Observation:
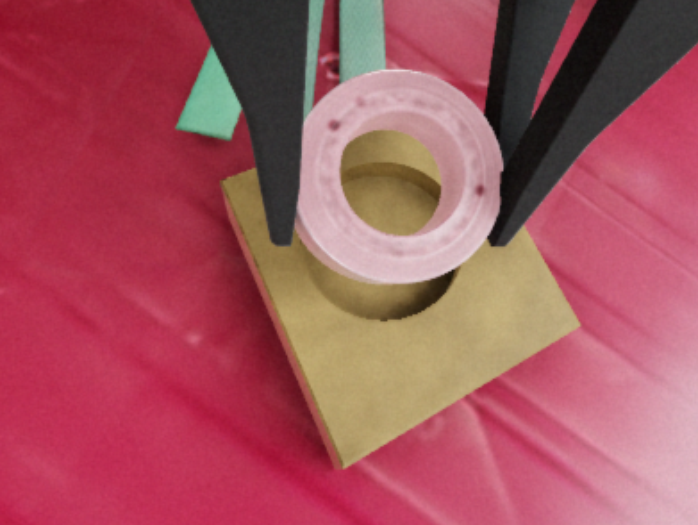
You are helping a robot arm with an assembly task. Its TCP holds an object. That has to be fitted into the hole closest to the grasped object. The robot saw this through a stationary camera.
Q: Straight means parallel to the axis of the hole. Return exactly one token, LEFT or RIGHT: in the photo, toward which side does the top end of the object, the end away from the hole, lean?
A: RIGHT
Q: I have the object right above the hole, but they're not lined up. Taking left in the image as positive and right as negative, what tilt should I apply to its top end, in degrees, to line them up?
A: 9°
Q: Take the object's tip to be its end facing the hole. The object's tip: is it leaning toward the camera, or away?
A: away
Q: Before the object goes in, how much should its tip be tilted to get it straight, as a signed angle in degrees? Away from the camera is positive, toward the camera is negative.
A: -11°
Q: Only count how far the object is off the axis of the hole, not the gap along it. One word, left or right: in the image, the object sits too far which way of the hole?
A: left
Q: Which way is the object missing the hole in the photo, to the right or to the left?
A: It's missing it to the left.
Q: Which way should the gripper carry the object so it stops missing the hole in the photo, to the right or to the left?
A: It should carry it to the right.
